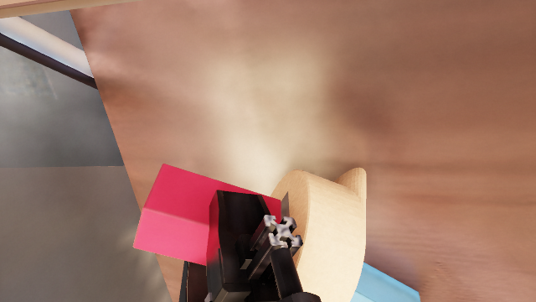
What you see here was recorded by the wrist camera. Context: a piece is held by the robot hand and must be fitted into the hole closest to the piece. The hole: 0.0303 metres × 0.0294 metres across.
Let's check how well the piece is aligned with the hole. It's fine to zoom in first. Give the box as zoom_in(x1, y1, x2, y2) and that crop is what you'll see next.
zoom_in(100, 52, 350, 302)
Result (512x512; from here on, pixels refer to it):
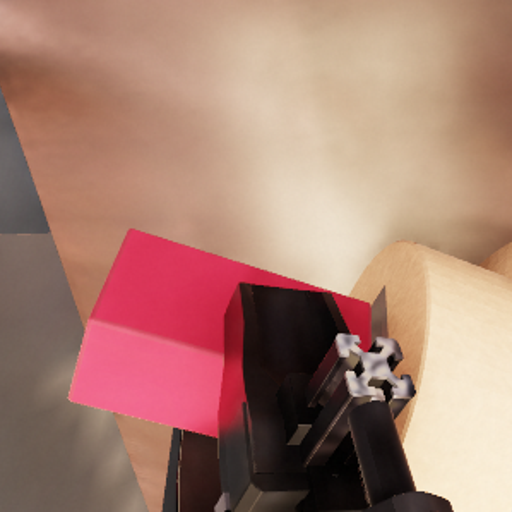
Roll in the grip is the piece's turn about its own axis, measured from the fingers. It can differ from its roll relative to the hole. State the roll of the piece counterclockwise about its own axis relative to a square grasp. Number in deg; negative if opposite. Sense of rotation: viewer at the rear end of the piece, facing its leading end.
-2
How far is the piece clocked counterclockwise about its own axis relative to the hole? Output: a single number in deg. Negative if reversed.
-2
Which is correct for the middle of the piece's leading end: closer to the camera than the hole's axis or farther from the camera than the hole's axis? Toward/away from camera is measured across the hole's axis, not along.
Closer
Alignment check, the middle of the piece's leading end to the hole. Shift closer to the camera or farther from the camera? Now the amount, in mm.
8 mm farther
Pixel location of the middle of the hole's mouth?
x=356, y=379
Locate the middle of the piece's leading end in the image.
x=348, y=382
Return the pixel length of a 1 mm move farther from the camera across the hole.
1.3
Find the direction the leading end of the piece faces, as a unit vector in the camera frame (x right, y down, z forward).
[0.92, 0.32, 0.23]
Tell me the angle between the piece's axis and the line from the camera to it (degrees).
72
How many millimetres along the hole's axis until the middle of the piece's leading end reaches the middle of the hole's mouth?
4 mm
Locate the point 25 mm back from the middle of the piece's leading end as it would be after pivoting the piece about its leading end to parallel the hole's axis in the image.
x=251, y=352
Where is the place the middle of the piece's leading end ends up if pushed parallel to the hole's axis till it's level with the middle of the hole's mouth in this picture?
x=364, y=387
